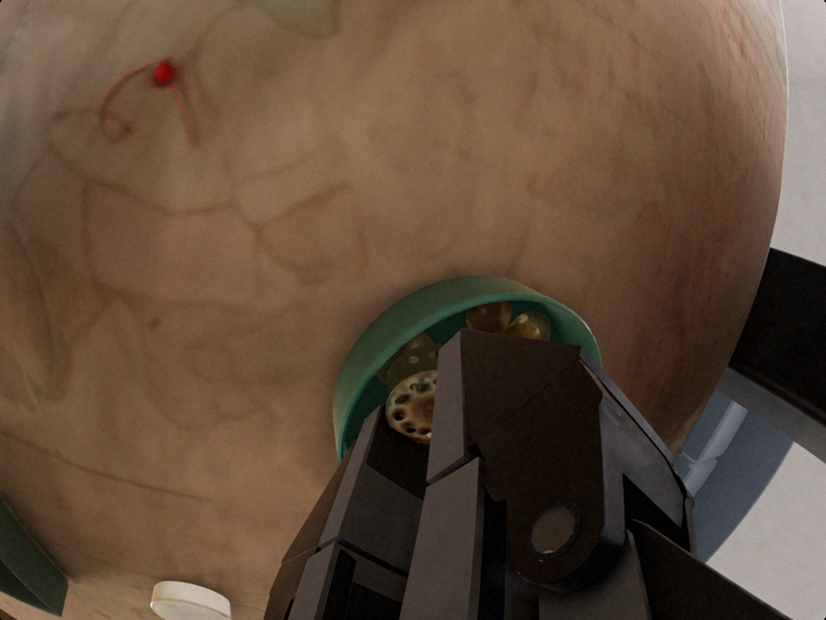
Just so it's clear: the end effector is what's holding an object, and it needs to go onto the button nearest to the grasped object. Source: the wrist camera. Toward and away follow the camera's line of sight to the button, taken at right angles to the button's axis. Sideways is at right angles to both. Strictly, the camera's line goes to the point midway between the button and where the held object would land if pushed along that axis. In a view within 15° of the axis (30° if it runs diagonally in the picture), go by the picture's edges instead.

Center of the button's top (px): (405, 360)
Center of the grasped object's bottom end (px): (430, 380)
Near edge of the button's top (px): (389, 335)
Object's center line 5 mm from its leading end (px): (432, 394)
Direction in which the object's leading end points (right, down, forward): [-0.03, -0.44, 0.90]

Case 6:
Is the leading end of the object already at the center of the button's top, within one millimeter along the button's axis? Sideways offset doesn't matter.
No
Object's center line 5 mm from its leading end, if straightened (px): (438, 392)
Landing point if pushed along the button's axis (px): (412, 353)

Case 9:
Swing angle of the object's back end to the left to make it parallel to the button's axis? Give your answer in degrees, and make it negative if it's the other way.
-16

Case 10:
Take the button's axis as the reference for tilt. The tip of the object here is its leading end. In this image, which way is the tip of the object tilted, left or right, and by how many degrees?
Right, 16 degrees
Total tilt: 16°
